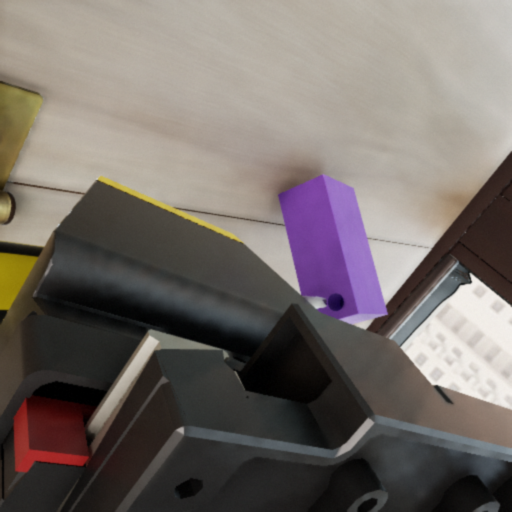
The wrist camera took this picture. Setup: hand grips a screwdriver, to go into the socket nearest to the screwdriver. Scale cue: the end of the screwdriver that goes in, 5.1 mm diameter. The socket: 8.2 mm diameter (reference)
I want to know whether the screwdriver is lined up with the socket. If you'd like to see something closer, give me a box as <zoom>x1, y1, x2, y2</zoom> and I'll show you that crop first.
<zoom>250, 250, 350, 350</zoom>
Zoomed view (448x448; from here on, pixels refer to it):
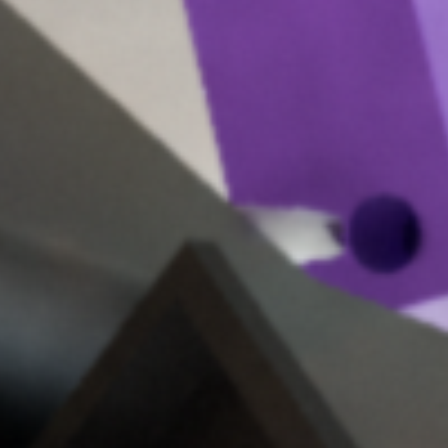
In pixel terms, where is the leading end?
(338,237)
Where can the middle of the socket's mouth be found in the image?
(384,233)
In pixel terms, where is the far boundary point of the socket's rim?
(347,231)
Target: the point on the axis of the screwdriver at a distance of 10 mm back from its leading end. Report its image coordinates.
(292,234)
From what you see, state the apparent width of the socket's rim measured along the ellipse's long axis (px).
81
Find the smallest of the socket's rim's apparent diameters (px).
72
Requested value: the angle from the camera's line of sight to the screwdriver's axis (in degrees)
27
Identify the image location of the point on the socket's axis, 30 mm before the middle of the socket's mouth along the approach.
(238,224)
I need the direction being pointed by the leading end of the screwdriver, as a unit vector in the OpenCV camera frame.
[0.55, 0.10, 0.83]
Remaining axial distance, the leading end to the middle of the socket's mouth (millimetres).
7.1 mm
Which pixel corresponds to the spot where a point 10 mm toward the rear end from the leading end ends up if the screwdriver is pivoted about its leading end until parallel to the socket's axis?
(290,234)
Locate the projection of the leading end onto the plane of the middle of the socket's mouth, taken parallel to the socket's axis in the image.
(370,239)
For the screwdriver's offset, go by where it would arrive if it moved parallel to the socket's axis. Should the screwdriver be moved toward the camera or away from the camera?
toward the camera
